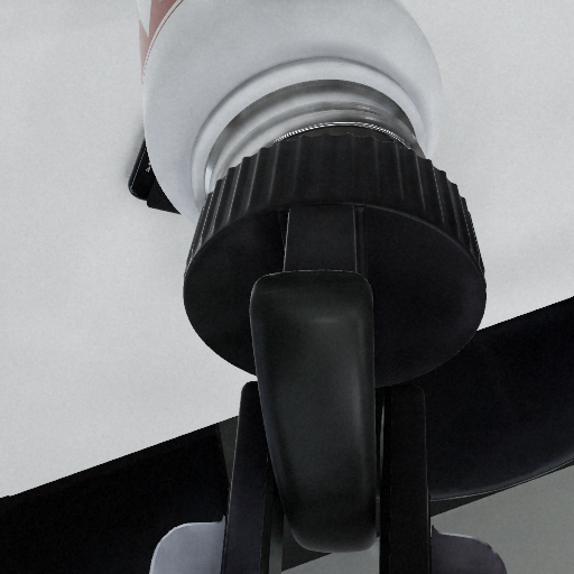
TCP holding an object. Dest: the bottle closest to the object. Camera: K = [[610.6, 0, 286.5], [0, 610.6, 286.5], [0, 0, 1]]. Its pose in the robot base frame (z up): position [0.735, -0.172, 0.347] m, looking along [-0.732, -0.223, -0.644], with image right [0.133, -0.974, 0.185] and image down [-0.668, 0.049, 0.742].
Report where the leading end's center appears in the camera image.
[332, 244]
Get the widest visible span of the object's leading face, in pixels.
273 px
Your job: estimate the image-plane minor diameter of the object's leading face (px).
193 px
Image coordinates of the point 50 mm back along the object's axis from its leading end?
[329, 423]
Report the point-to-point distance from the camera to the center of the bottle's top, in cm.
16.3 cm
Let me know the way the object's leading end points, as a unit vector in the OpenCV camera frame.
[0.06, -0.76, 0.65]
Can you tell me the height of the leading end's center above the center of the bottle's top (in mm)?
11.1 mm
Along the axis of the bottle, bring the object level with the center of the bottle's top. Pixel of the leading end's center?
[322, 215]
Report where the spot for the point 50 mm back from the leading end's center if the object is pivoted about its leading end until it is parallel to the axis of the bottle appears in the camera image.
[391, 419]
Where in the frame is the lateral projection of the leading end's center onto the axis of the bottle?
[333, 244]
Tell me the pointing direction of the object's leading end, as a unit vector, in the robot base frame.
[0.04, -0.24, -0.97]
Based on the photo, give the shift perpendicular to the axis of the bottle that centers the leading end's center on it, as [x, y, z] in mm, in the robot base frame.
[0.0, -0.3, 0.0]
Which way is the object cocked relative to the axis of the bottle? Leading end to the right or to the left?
Right
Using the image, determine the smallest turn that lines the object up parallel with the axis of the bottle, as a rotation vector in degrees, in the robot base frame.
[14, 2, 0]
